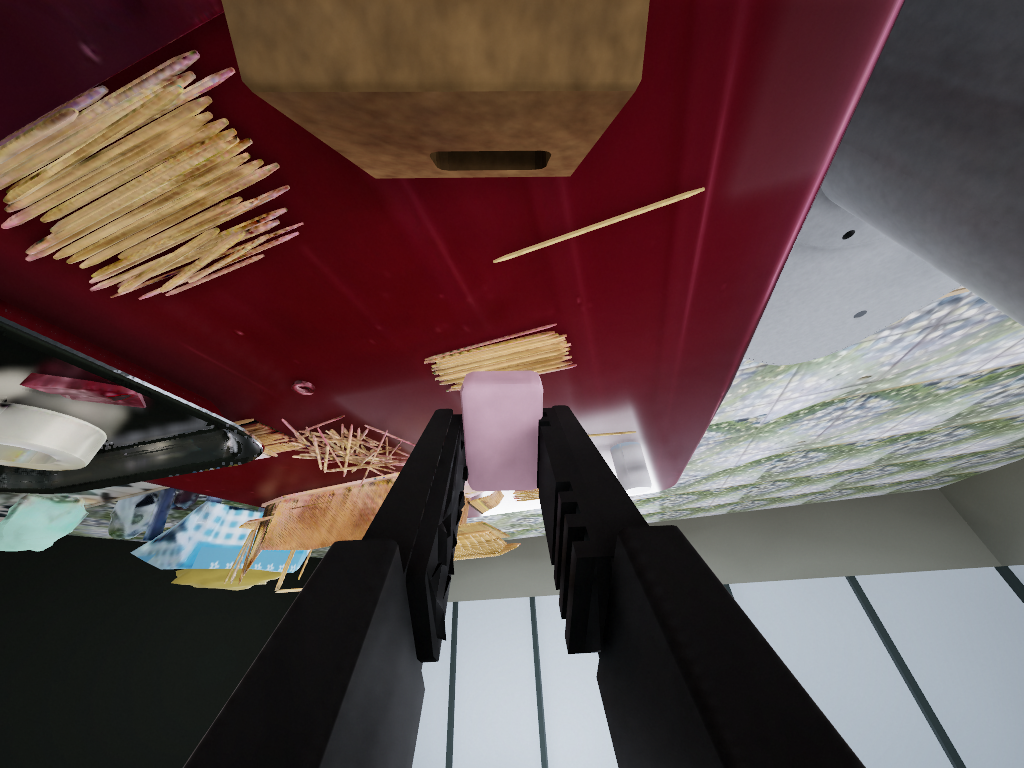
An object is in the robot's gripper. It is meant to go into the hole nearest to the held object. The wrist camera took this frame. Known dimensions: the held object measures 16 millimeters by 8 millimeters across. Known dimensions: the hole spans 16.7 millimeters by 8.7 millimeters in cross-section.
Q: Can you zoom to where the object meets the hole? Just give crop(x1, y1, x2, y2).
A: crop(200, 40, 780, 620)
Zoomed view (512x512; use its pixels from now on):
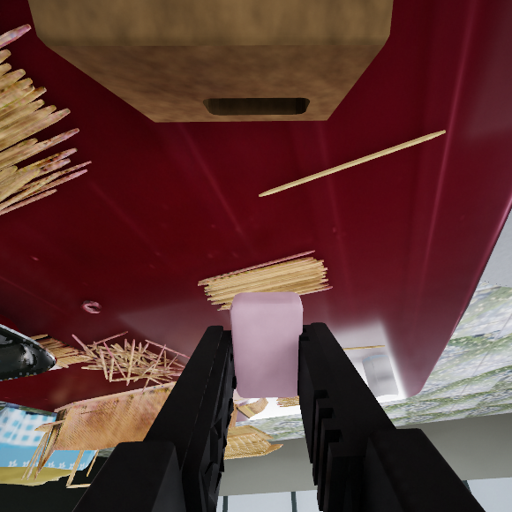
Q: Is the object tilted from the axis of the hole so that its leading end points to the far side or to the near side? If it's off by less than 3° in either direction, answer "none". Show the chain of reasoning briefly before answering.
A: Leading end at (266, 295)
20 mm back along its center line: (268, 370)
If it were straight, that would be at (268, 371)
The difference has a component of 1.1 px to the far side
At about 2.34 px/mm, that's 1.1 / 2.34 = 0.5 mm
Its tail end leans asin(0.5 / 20) = 1° that way, so its leading end points to the near side
=> none
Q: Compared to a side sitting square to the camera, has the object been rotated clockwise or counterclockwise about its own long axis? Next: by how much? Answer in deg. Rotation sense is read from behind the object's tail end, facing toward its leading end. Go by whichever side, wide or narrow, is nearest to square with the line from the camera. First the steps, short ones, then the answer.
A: Across its leading end, its midline runs from (231, 296) to (301, 295)
Square to the camera, that would run from (231, 296) to (301, 294)
So it's rolled about 2° counterclockwise
=> 2° counterclockwise
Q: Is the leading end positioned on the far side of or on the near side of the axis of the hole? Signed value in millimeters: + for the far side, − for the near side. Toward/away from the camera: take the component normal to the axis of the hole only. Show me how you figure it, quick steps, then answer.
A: Leading end at (266, 295), hole at (257, 107)
Gap along the axis ≈ 34.3 mm
Pushed straight in, it lands at (260, 115)
Its miss has a component of 7.8 px to the far side
Scale that way ≈ 1.78 px/mm
Offset = 7.8 / 1.78 = 4.4 mm
=> +4.4
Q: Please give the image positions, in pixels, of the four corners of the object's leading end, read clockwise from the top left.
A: (233, 290), (299, 289), (302, 302), (228, 303)
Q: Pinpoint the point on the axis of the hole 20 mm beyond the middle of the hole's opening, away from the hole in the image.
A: (261, 232)
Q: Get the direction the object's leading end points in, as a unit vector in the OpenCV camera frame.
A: [-0.01, -0.93, -0.38]
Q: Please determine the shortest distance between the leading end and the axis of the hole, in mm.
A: 4.4
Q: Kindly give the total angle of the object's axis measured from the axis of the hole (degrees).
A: 1
